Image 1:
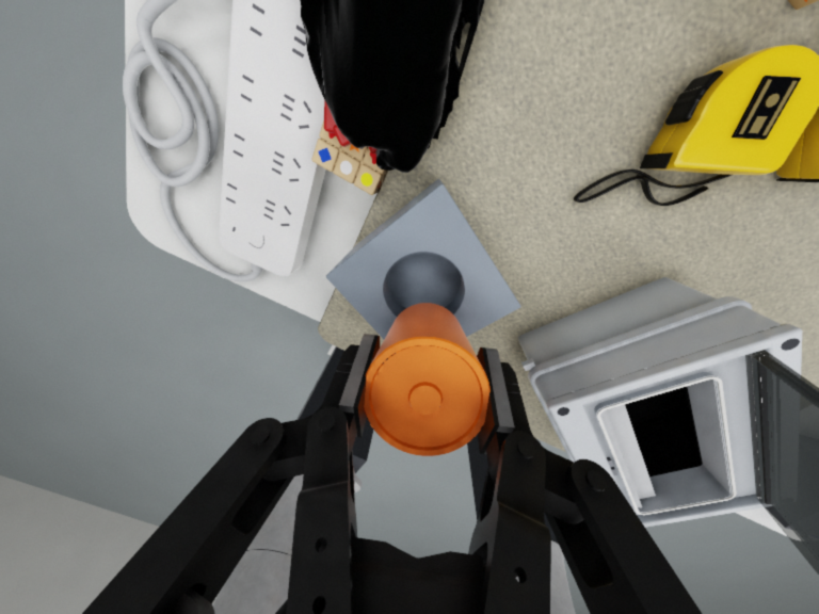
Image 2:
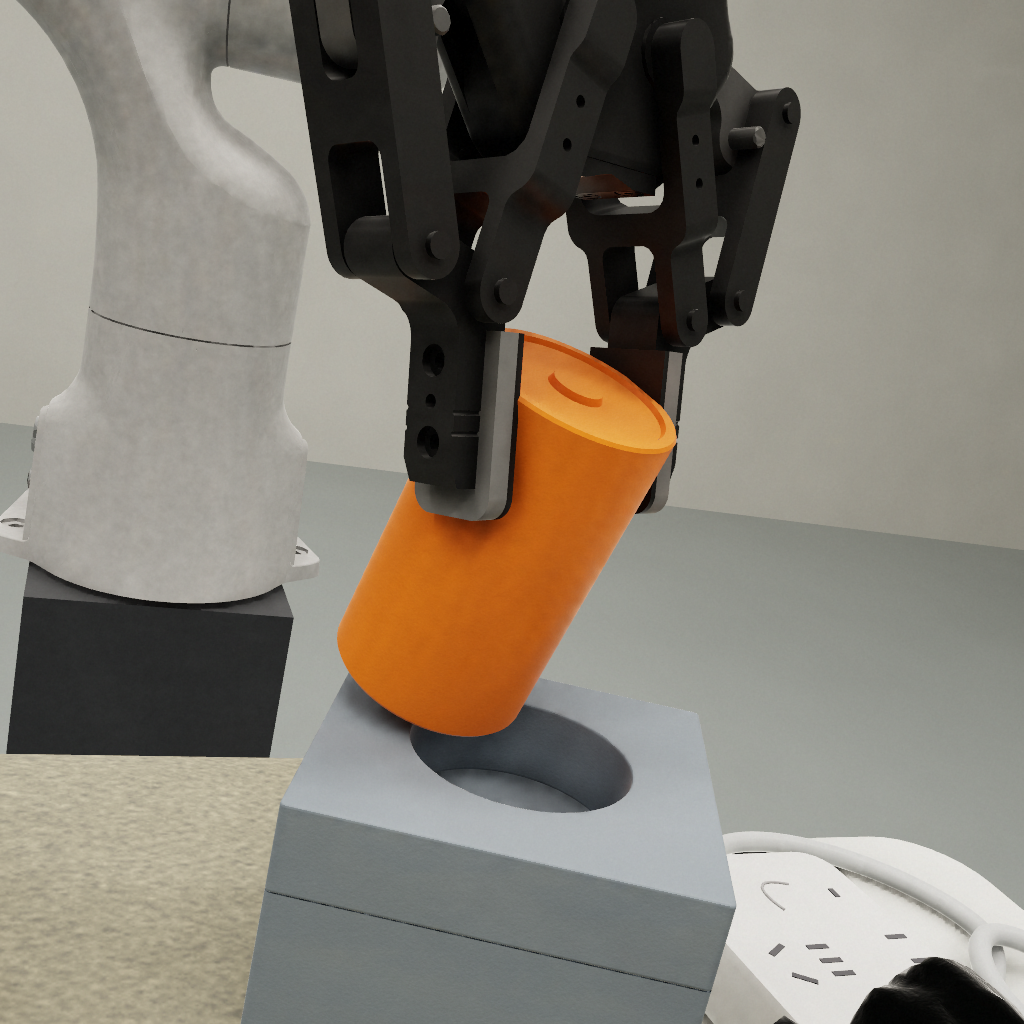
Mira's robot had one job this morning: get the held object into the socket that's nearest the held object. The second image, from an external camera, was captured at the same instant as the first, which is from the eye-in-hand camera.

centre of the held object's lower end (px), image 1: (426, 338)
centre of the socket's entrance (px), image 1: (423, 291)
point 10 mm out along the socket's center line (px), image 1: (422, 298)
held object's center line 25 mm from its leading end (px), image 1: (425, 350)
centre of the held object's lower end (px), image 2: (430, 666)
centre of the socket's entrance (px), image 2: (522, 750)
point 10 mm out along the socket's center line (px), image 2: (531, 711)
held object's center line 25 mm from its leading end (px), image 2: (471, 587)
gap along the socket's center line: 8.6 mm
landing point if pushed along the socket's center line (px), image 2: (423, 698)
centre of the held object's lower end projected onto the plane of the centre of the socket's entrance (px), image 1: (426, 331)

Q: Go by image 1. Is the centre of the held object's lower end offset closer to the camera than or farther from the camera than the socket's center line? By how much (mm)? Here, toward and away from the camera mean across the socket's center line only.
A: 30.1 mm farther

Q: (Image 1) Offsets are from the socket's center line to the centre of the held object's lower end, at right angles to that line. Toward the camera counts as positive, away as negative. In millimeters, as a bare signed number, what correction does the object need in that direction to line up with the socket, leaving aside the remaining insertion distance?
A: 30.1

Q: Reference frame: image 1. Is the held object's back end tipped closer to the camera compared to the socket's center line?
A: yes

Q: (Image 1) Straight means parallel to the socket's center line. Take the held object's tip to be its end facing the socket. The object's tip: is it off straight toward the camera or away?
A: Away, by 17.9°.

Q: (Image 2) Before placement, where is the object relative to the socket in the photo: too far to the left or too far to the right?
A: It's too far to the left.

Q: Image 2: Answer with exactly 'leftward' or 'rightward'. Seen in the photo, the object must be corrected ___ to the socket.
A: rightward
